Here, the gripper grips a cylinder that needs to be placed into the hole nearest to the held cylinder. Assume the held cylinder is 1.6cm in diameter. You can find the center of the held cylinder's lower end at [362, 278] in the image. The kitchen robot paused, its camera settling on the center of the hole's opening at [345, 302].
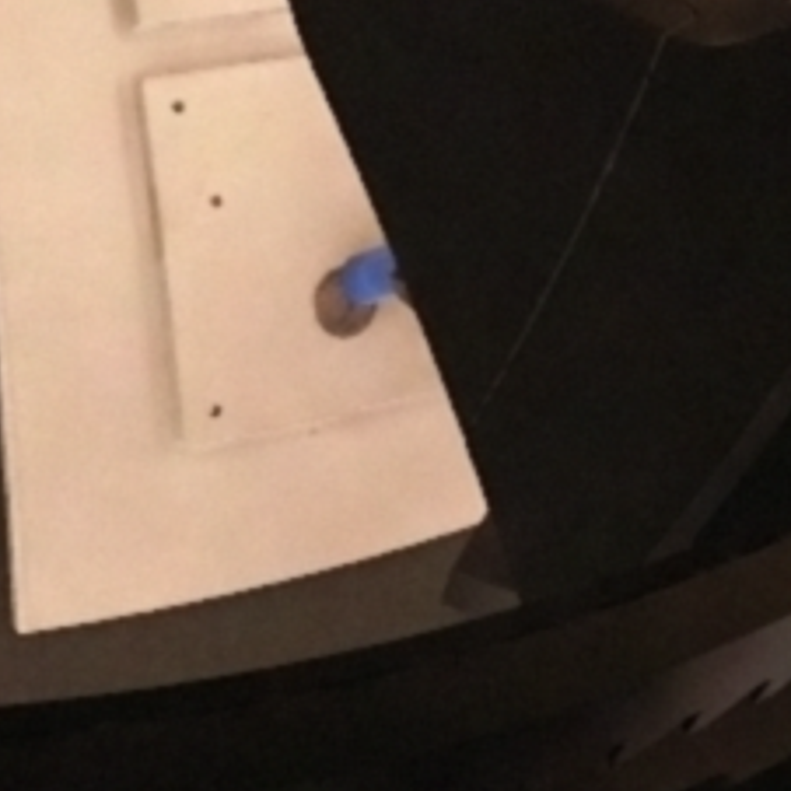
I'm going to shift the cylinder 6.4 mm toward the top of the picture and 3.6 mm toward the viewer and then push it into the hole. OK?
Not yet. That move goes the wrong way. Tilt the cylinder's rear end 3.8° toward the bottom of the picture and 3.9° toward the viewer, pivoting on its leading end. Shift the cylinder 6.4 mm toward the bottom of the picture and 3.6 mm toward the viewer. Then slide it straight in.
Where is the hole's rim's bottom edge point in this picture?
[348, 331]
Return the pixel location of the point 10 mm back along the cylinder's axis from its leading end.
[380, 272]
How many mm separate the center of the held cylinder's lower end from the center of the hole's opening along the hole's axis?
5.4 mm
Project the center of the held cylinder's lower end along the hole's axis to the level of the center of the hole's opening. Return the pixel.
[354, 279]
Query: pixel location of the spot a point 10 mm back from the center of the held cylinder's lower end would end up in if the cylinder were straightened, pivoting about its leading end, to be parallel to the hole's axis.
[378, 275]
